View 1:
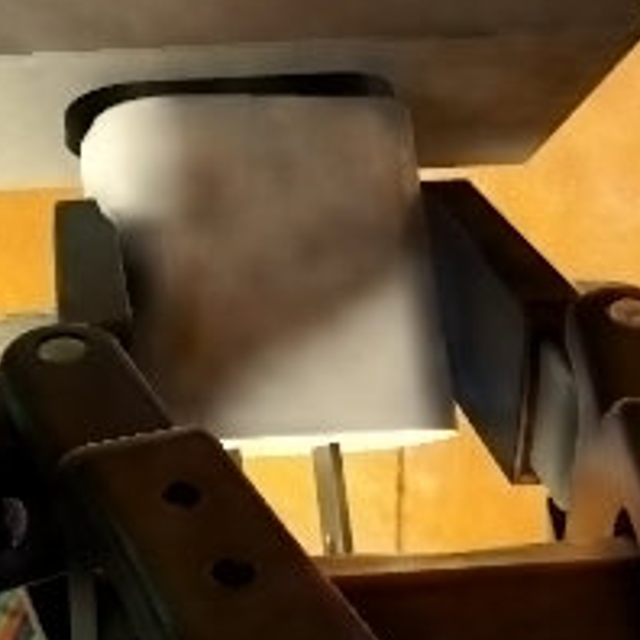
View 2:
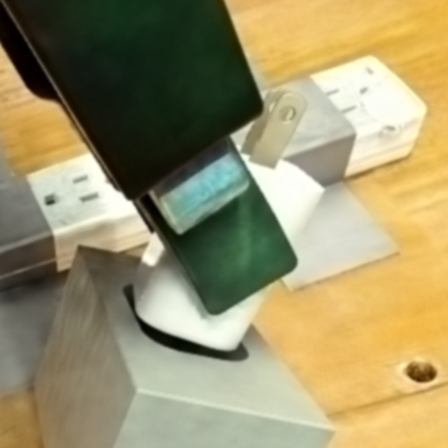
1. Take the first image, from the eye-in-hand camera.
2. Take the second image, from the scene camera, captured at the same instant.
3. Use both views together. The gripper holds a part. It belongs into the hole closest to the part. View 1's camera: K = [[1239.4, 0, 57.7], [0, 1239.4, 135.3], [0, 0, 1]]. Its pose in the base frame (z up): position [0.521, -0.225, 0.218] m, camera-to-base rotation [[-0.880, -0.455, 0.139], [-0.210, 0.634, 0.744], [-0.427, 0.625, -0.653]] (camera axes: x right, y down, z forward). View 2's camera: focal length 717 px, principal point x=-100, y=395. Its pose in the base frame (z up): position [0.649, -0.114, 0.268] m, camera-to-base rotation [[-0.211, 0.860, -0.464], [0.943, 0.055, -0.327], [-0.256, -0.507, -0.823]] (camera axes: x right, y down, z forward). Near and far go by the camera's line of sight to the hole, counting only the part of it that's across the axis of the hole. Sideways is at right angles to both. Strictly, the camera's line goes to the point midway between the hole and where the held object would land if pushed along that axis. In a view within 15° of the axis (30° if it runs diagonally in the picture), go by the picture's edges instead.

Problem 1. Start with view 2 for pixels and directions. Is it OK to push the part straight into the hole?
No. Swing the part's rear end 3 deg left, pivoting on its leading end. Twist it 10 deg counterclockwise, as seen from its rear end. Shift the part 0.9 mm right and 1.9 mm to the near side. Then guide it straight in.
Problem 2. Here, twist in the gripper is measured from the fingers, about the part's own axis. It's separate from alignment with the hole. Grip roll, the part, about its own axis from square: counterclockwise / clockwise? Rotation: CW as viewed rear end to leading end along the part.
clockwise
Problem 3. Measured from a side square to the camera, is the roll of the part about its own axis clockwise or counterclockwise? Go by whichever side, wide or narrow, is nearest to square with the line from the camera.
counterclockwise
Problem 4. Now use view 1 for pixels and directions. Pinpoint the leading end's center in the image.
x=241, y=130
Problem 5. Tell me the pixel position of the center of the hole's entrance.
x=224, y=121
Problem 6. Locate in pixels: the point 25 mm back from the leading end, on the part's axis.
x=261, y=315
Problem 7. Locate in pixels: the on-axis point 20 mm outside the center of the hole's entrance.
x=240, y=263
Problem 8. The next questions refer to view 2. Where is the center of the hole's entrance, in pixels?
x=181, y=319
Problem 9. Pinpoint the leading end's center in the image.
x=181, y=311
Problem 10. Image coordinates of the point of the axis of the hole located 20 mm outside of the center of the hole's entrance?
x=210, y=250
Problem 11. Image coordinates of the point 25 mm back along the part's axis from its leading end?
x=224, y=224
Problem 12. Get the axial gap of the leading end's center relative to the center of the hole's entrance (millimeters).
1.5
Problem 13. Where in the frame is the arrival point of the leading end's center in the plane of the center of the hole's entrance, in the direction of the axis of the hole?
x=179, y=316
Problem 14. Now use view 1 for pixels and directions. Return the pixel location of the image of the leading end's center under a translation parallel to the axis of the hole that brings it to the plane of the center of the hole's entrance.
x=240, y=120
